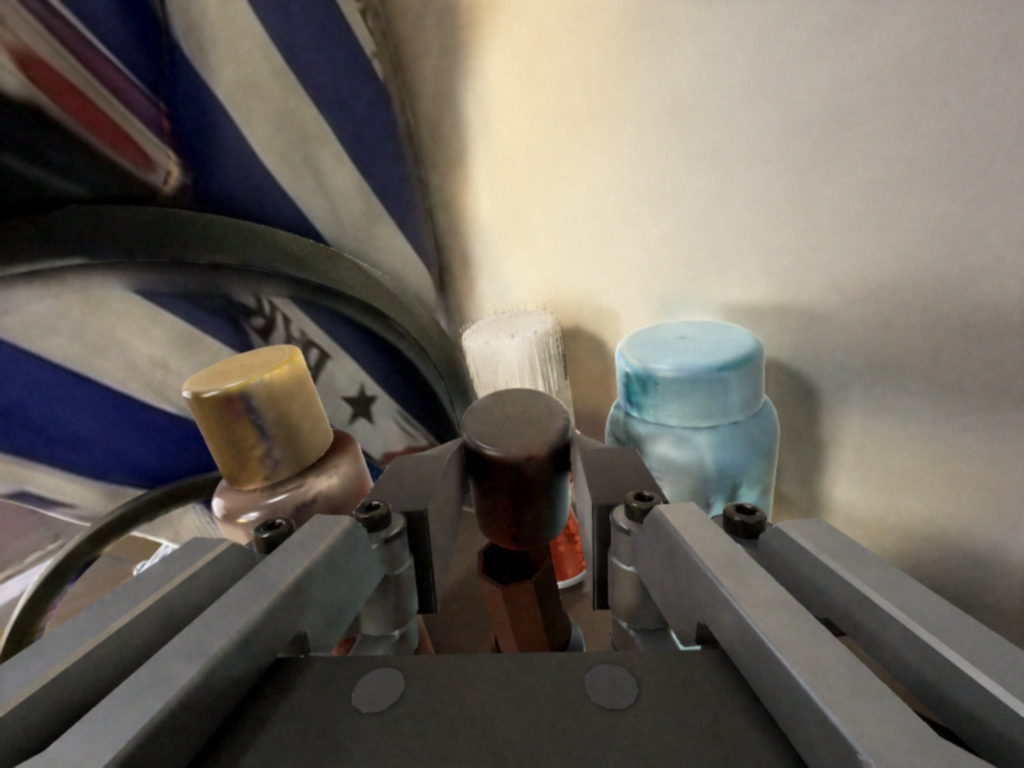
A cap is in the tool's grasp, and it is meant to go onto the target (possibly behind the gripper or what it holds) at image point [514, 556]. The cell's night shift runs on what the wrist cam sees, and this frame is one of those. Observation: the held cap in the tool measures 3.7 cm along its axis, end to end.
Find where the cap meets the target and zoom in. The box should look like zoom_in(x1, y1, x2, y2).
zoom_in(410, 330, 700, 620)
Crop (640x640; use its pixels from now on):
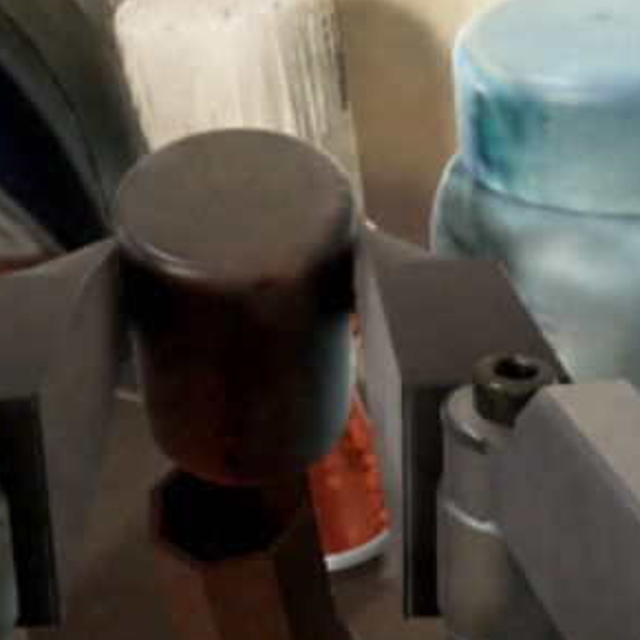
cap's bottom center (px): [246, 397]
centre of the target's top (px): [229, 499]
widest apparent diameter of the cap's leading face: 208 px
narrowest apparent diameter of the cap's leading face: 164 px
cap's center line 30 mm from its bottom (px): [232, 234]
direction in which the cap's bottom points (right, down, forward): [0.07, 0.82, 0.56]
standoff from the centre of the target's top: 0.0100 m
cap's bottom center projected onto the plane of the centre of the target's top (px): [259, 451]
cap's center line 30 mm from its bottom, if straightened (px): [203, 213]

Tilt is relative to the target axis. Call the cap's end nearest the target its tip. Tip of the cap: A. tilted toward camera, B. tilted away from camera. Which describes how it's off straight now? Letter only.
B

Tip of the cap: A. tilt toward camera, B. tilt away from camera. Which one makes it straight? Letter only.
A

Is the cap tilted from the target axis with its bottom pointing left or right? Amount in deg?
left, 5°

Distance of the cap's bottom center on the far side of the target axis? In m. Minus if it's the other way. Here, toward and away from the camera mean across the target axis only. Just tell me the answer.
0.0074
